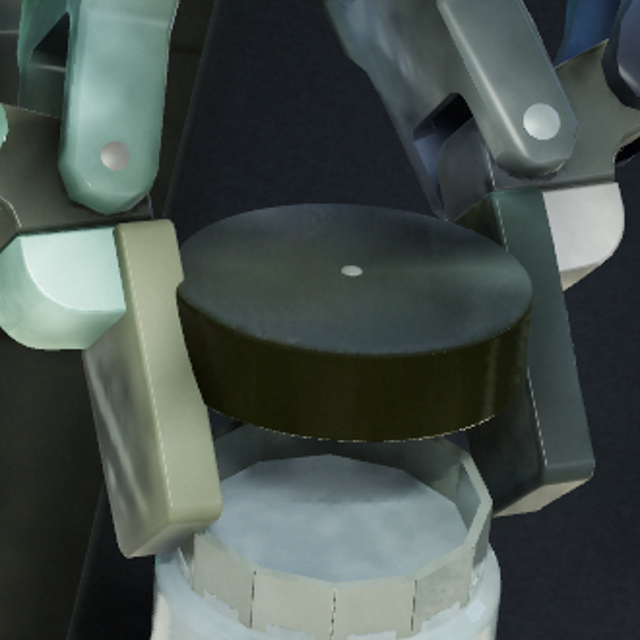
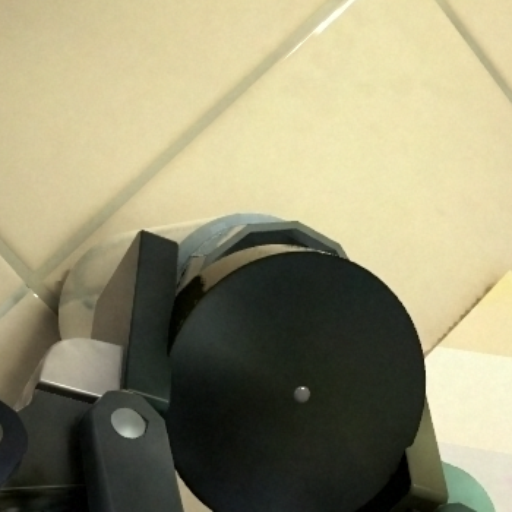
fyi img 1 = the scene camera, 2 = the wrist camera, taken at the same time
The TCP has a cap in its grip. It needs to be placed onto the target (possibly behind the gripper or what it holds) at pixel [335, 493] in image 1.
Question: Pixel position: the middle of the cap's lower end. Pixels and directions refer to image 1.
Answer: (345, 364)
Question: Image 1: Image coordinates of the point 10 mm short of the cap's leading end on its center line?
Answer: (350, 289)
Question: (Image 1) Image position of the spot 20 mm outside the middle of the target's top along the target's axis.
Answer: (346, 358)
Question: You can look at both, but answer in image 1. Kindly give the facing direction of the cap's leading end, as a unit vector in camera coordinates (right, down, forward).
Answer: [-0.05, 0.89, 0.46]
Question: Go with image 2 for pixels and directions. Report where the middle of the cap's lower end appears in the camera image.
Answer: (273, 376)
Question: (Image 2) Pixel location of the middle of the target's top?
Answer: (281, 324)
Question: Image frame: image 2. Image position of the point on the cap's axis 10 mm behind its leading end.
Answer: (295, 390)
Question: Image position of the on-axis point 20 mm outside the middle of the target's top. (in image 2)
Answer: (337, 328)
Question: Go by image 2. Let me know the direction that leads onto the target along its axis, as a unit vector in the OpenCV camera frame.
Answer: [-0.41, 0.09, 0.91]
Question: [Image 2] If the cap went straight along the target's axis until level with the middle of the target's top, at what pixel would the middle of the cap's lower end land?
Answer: (245, 370)
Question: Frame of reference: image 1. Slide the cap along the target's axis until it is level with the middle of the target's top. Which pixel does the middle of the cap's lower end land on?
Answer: (338, 441)
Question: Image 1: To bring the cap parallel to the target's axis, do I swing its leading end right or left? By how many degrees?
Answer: 1° left
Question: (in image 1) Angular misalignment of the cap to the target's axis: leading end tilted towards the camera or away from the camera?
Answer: towards
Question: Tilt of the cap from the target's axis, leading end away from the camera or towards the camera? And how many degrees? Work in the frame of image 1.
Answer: 10° towards
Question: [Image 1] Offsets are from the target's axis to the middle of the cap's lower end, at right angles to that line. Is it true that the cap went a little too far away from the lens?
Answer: Yes
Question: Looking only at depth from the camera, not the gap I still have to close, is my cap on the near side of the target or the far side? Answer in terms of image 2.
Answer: It's on the near side.
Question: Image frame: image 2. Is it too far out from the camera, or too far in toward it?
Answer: Too far in toward the camera, 6 mm.
